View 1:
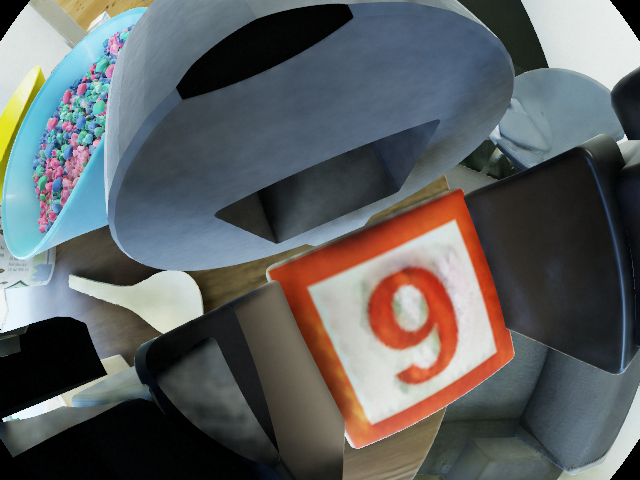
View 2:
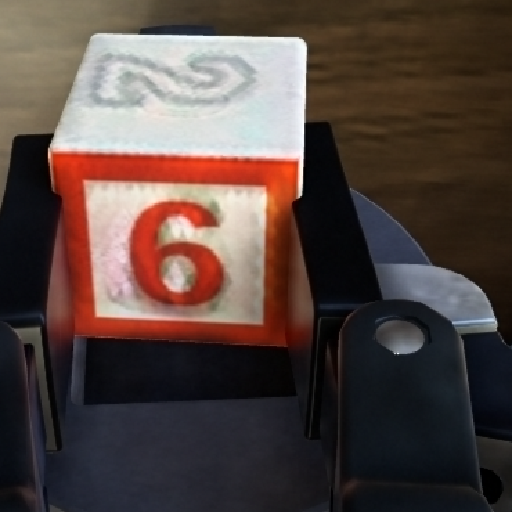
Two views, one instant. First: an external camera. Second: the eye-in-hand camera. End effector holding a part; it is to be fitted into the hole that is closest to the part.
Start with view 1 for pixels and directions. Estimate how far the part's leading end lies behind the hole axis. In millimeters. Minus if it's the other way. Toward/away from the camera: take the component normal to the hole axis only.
-0.4
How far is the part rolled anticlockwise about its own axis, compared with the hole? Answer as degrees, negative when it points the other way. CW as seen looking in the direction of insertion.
-8
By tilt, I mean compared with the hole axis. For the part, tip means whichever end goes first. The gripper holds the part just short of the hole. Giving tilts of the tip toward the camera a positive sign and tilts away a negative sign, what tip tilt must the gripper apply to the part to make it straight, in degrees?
-6°
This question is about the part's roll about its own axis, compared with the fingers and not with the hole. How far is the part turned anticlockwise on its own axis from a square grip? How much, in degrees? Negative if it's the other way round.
-8
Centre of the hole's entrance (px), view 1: (335, 198)
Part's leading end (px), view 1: (352, 234)
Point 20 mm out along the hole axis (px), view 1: (379, 299)
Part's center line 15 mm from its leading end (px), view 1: (383, 310)
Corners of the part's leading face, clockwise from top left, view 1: (260, 268), (463, 183), (393, 218), (282, 266)
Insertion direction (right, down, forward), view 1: [-0.38, -0.91, 0.16]
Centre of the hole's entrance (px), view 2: (191, 306)
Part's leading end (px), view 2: (191, 271)
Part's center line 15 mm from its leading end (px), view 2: (189, 183)
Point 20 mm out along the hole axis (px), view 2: (190, 202)
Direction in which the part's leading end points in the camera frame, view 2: [0.03, 0.83, 0.56]
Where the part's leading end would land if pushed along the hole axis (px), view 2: (191, 308)
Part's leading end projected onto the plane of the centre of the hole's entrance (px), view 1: (335, 197)
